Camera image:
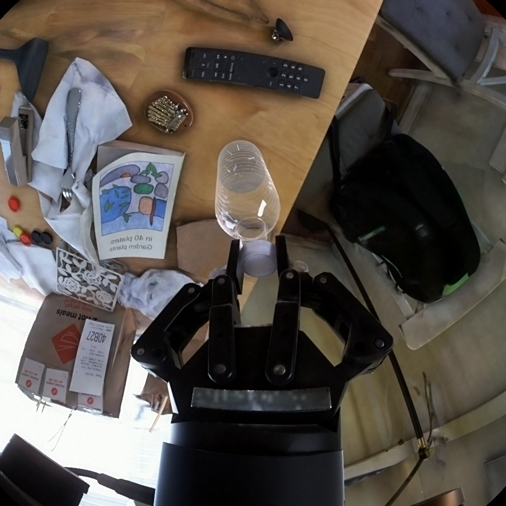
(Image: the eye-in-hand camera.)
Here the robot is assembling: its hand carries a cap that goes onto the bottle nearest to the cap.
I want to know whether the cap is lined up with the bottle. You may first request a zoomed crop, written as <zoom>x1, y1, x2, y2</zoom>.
<zoom>220, 180, 320, 280</zoom>
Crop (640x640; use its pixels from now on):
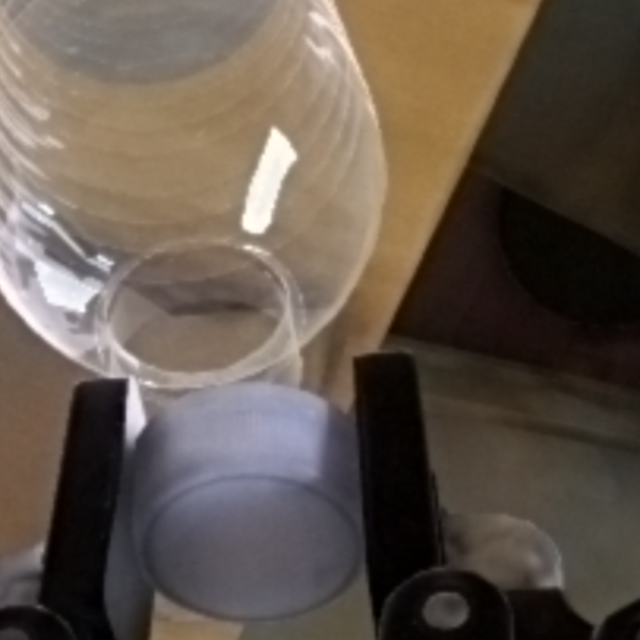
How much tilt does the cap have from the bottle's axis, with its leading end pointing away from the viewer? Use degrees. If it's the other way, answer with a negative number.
-2
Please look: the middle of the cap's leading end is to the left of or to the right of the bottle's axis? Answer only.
Right
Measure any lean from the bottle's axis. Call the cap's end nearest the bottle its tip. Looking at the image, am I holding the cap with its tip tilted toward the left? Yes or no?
No
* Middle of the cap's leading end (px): (251, 473)
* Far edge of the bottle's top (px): (214, 411)
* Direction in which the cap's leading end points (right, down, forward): [0.03, -0.70, 0.71]
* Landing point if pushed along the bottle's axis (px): (224, 322)
